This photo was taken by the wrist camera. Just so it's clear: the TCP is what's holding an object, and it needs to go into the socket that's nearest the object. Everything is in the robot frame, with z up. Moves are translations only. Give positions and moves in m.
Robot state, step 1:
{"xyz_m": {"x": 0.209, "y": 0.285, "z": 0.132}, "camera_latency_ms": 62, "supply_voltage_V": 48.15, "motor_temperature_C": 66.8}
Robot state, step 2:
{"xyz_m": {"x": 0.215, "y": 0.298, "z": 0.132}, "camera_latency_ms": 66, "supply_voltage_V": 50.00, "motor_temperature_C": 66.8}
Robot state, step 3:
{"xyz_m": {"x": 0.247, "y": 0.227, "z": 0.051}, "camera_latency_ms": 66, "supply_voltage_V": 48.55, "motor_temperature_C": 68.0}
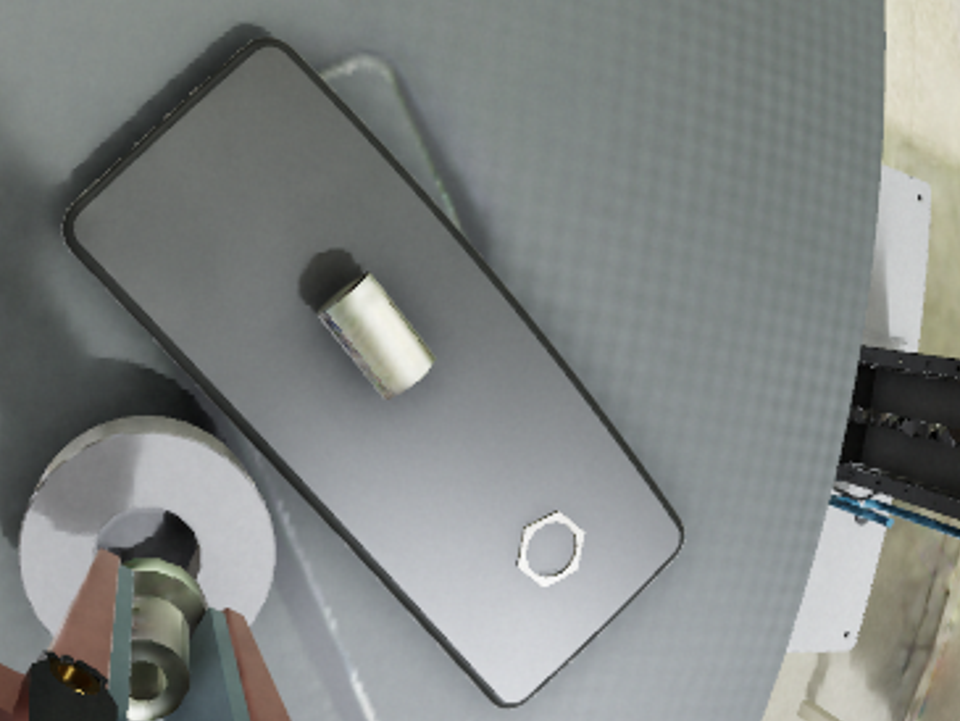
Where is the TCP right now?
{"x": 0.247, "y": 0.227, "z": 0.051}

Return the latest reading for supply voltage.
48.55 V
